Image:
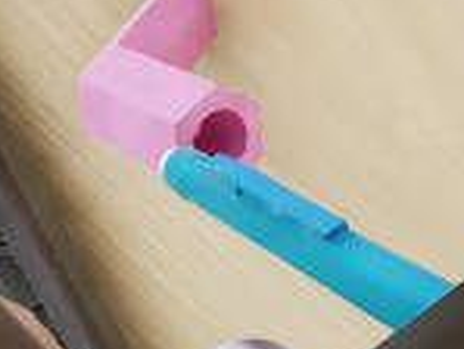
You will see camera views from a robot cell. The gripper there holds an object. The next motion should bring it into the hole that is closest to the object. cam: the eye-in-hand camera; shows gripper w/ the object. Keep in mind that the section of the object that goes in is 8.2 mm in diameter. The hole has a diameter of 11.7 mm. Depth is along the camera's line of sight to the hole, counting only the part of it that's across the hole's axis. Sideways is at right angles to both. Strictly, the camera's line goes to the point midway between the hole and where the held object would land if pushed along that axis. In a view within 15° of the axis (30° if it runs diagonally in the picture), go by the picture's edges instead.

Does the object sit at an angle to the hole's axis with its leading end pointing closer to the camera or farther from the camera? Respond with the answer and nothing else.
farther
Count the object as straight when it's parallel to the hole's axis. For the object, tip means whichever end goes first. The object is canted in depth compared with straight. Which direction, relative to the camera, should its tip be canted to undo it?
Toward the camera
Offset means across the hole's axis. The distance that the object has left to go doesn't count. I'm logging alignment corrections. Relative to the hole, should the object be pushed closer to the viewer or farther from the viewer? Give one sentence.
It should be pushed farther from the viewer.
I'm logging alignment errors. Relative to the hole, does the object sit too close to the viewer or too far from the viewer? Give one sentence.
It sits too close to the viewer.
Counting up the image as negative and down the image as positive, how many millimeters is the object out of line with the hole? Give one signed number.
+7 mm
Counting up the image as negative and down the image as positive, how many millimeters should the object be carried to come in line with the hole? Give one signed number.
-7 mm
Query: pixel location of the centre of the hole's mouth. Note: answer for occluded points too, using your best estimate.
(220, 141)
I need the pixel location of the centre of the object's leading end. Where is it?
(175, 165)
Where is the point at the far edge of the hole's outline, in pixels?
(243, 153)
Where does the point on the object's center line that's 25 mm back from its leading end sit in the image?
(240, 202)
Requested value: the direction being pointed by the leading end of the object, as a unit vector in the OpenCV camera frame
[-0.43, -0.23, 0.87]
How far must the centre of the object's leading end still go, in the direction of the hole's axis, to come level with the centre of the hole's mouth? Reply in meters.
0.001 m
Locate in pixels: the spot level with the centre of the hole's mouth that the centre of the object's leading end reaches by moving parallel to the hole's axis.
(171, 163)
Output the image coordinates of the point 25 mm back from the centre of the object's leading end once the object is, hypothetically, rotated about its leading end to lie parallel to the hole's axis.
(257, 208)
